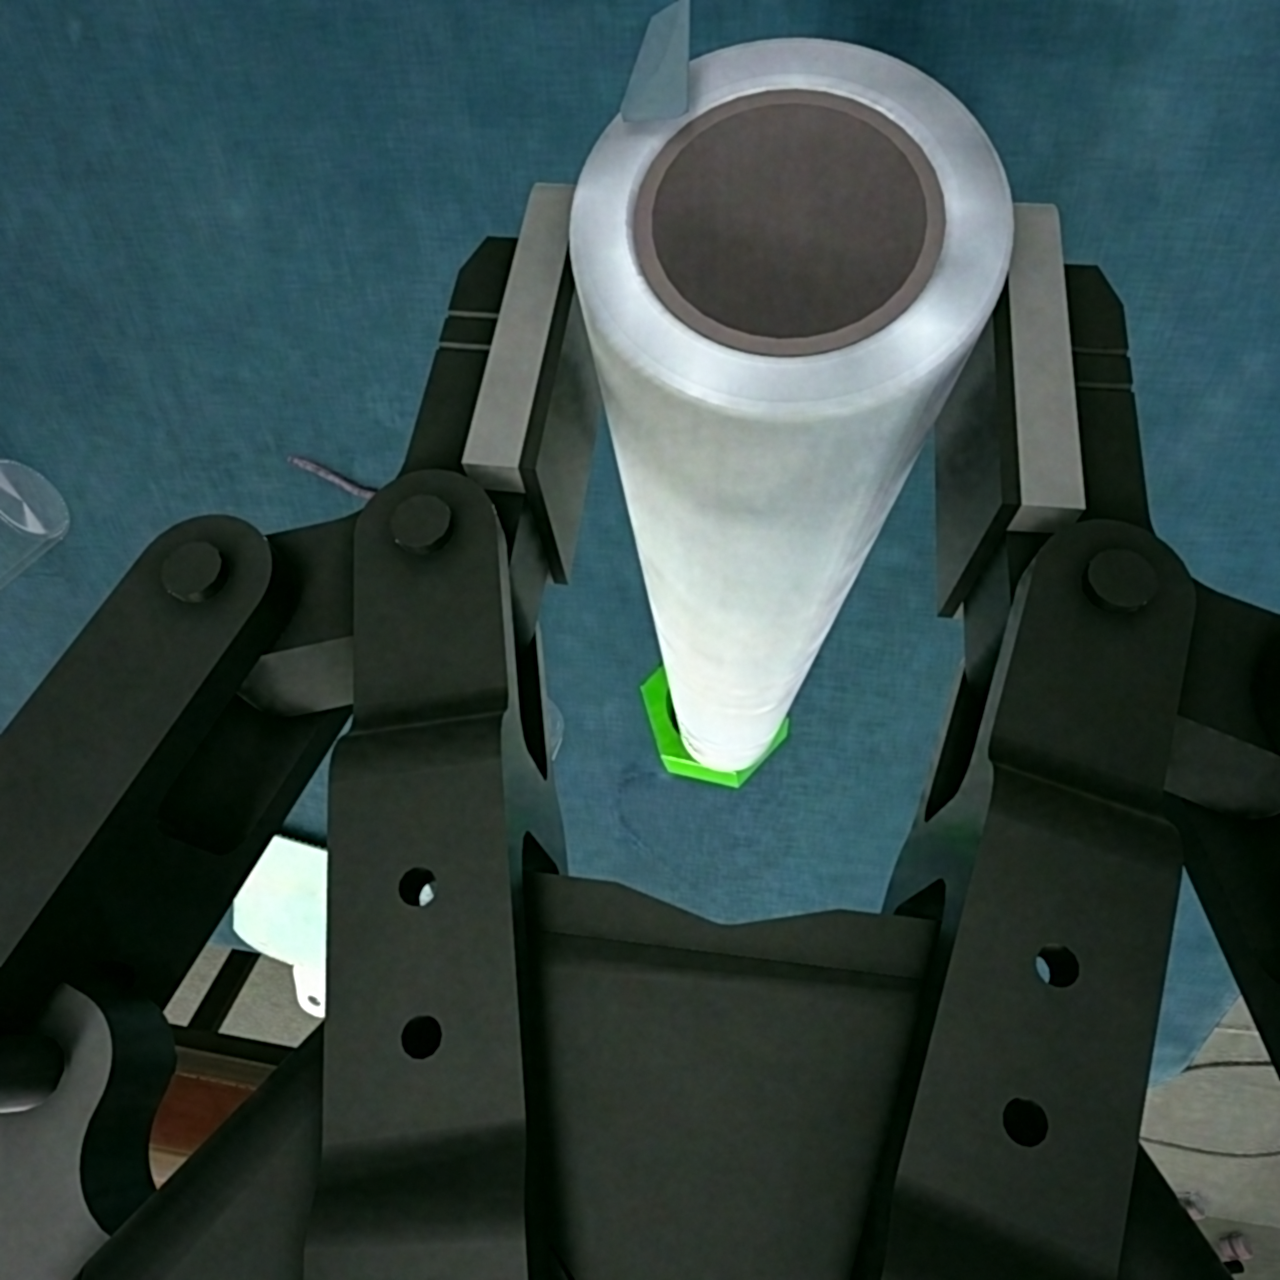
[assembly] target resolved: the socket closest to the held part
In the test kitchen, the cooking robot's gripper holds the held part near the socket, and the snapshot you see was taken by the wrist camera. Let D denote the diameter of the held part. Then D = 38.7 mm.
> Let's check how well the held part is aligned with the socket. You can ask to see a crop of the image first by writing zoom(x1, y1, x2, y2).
zoom(560, 530, 850, 820)
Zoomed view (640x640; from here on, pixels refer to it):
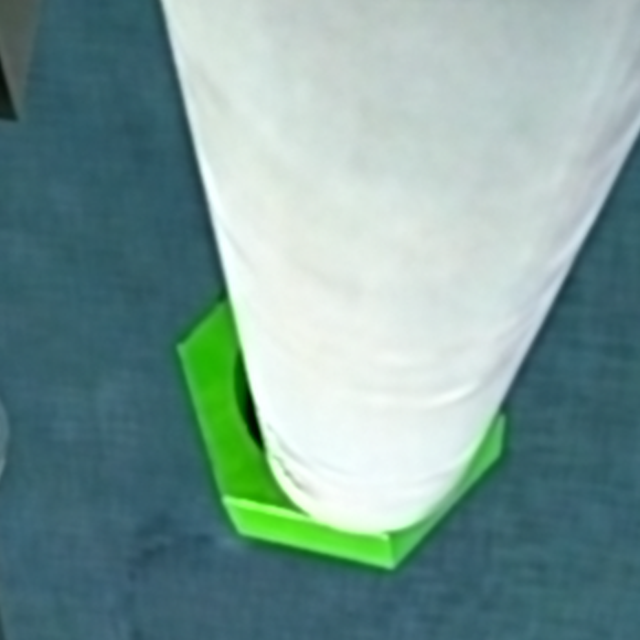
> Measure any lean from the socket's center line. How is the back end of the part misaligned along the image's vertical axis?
Tilted down
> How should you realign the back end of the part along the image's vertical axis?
Tilt it up
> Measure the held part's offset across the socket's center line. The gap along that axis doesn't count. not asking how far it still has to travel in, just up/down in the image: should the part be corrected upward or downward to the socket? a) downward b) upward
b
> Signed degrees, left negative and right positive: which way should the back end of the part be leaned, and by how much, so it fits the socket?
-2.8°
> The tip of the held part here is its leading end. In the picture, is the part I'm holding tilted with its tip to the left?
Yes
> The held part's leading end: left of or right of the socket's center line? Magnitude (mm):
right, 5.5 mm
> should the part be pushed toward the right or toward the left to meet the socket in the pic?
toward the left
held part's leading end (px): x=368, y=429
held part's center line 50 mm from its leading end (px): x=373, y=383
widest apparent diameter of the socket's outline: 211 px
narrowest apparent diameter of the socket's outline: 202 px
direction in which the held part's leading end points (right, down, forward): [0.08, 0.24, 0.97]
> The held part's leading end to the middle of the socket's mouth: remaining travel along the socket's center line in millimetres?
Unclear from nearly end-on: about 0 to 37 mm. A side view would help.
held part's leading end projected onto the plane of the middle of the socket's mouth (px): x=369, y=433
